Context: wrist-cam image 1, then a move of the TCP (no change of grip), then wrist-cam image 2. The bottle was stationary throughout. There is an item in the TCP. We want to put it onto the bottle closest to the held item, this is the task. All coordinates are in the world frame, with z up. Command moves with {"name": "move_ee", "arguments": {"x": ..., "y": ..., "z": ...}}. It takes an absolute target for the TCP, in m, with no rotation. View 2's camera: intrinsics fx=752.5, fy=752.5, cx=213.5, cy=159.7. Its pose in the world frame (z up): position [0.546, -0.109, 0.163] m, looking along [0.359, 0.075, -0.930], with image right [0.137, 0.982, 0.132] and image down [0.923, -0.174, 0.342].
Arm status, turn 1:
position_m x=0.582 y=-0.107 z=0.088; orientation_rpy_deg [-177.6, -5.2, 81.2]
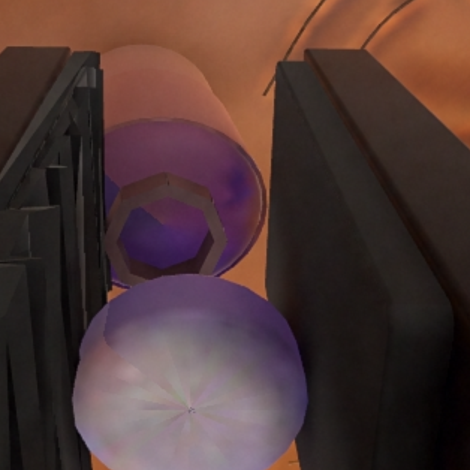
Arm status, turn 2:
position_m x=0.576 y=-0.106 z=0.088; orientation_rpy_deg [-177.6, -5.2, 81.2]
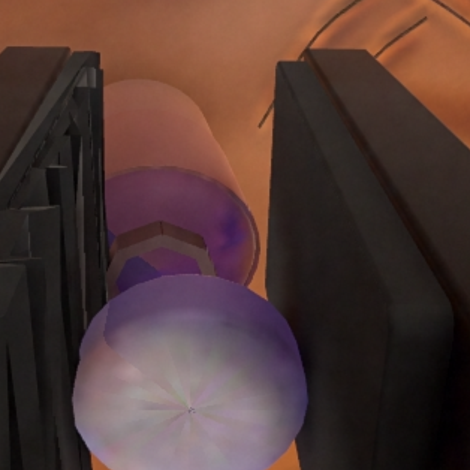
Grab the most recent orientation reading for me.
[-177.6, -5.2, 81.2]
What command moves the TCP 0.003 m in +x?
{"name": "move_ee", "arguments": {"x": 0.579, "y": -0.106, "z": 0.088}}
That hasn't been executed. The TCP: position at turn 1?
x=0.582 y=-0.107 z=0.088
